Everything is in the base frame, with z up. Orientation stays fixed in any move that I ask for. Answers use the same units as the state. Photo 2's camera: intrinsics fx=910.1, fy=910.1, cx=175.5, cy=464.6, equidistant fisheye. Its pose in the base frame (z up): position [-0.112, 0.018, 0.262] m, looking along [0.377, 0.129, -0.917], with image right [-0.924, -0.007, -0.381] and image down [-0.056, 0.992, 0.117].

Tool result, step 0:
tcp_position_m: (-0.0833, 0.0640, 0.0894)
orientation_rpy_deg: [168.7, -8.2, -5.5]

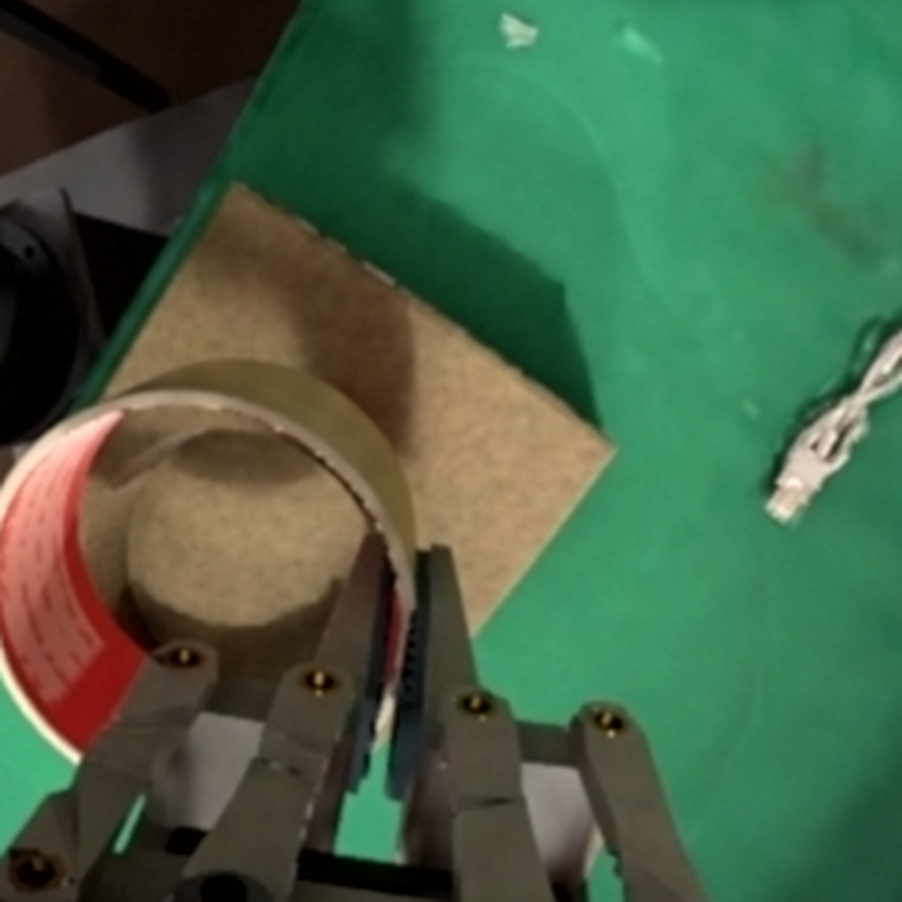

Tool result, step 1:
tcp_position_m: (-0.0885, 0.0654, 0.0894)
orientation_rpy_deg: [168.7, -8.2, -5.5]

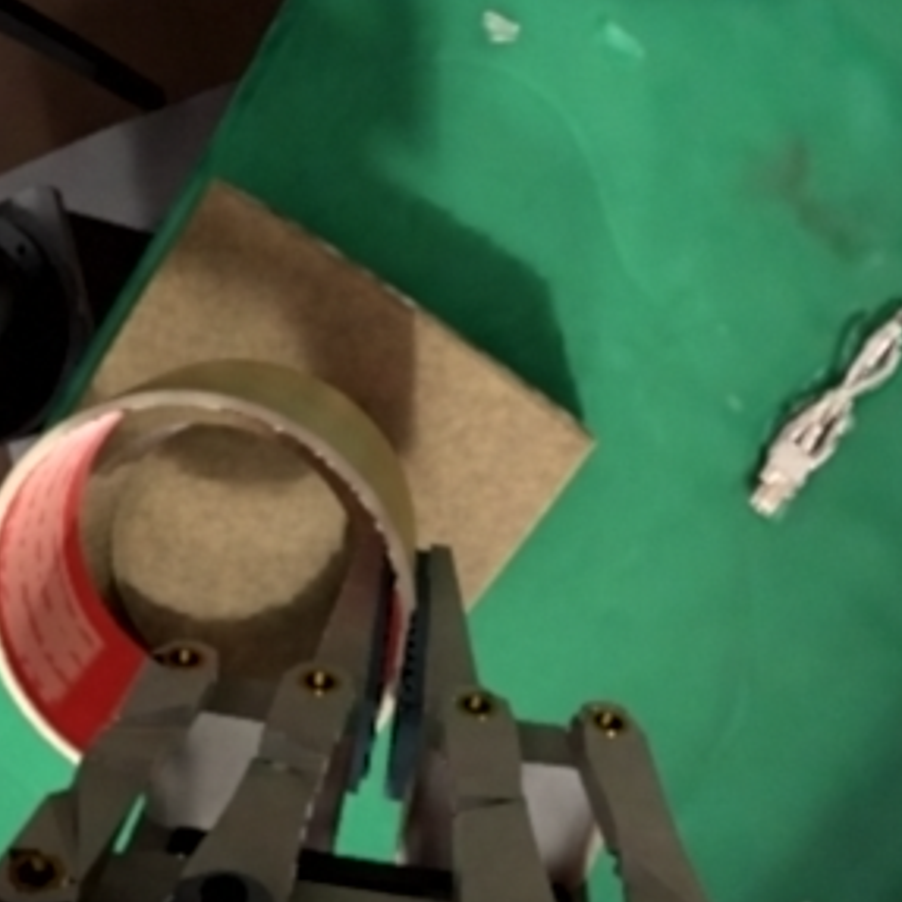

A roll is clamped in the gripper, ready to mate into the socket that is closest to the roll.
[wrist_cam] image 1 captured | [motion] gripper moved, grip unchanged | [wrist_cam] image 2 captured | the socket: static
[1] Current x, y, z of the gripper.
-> (-0.0885, 0.0654, 0.0894)

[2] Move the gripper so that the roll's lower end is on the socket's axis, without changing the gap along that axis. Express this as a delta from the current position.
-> (0.0163, 0.0184, 0.0000)

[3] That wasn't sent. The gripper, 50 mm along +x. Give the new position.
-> (-0.0385, 0.0654, 0.0894)

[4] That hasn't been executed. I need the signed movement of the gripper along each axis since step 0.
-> (-0.0052, 0.0014, 0.0000)
